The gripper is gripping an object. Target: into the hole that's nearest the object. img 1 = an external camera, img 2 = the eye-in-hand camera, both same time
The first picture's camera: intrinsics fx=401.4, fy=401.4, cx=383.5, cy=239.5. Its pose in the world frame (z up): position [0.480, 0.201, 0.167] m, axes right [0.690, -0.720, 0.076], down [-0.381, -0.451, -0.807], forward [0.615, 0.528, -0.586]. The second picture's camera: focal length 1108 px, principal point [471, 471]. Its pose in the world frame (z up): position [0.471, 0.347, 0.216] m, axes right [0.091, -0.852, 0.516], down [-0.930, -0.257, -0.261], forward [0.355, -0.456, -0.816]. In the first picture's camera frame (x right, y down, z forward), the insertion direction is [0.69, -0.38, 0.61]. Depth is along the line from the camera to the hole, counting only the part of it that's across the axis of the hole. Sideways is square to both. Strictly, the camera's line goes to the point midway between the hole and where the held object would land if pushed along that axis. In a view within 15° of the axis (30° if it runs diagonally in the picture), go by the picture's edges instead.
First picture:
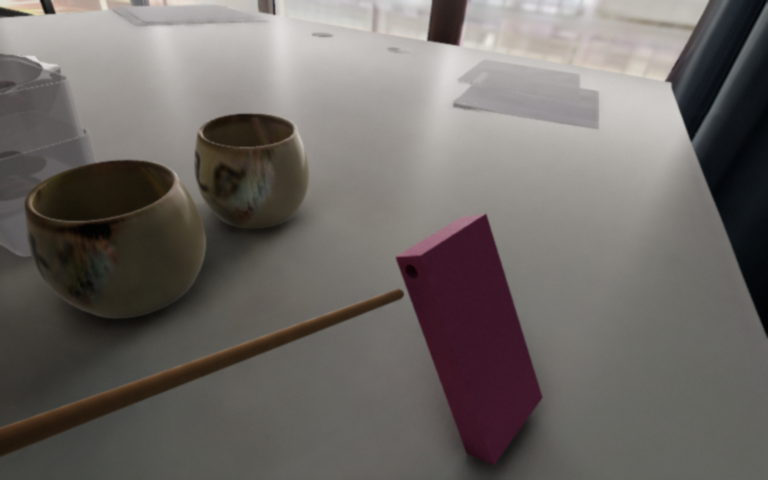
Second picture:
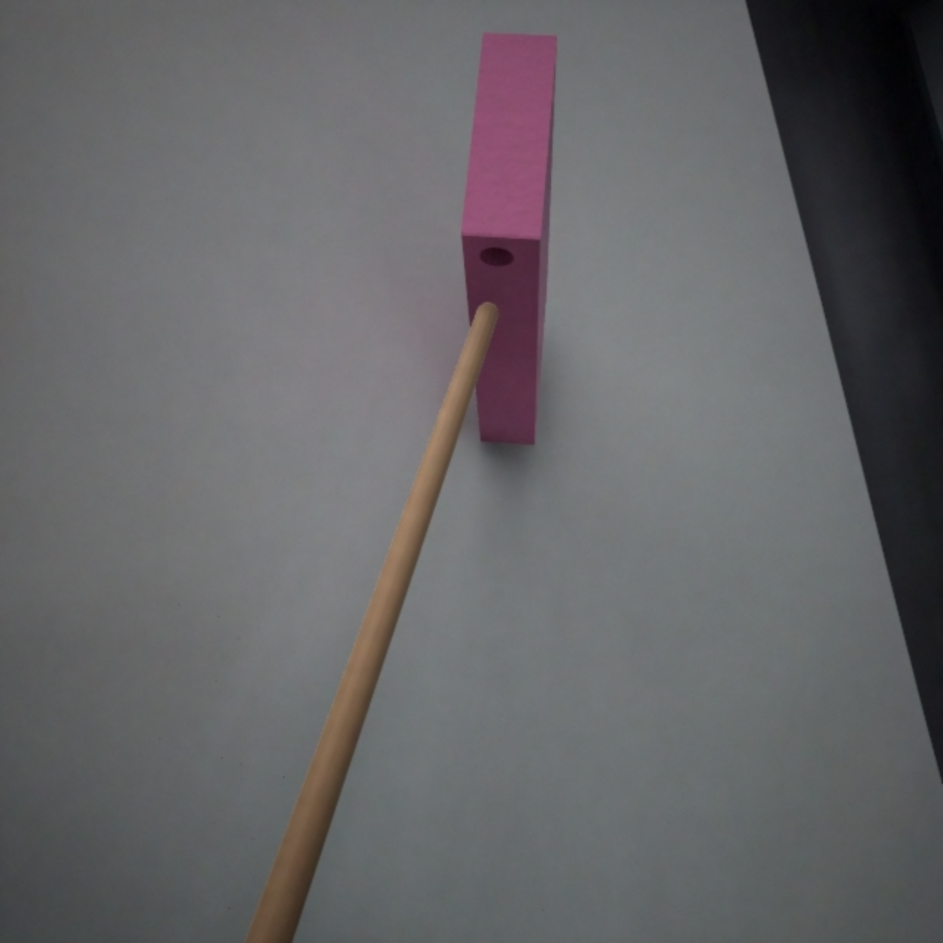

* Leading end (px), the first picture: [402, 292]
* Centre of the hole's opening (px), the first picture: [411, 271]
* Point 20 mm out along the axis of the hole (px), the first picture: [372, 297]
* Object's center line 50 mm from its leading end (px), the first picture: [265, 343]
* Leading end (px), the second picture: [490, 305]
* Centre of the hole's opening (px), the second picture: [496, 257]
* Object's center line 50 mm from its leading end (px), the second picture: [402, 556]
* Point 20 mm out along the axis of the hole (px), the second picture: [486, 361]
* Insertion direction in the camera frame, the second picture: [0.09, -0.93, 0.35]
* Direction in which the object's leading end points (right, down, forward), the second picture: [0.27, -0.84, 0.48]
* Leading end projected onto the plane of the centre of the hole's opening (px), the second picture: [493, 272]
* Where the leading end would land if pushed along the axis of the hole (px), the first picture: [414, 284]
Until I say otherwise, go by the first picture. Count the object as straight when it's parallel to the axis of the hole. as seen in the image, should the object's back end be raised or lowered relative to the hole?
it should be lowered.
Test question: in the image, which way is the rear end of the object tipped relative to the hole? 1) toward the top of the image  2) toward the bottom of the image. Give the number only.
1
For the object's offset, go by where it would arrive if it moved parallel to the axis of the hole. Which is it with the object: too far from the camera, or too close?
Too far from the camera, 2.5 mm.
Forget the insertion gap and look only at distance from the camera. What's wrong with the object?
Too far from the camera.
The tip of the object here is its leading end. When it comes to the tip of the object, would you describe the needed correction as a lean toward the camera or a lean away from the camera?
Away
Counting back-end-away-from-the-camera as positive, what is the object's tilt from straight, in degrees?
6 degrees
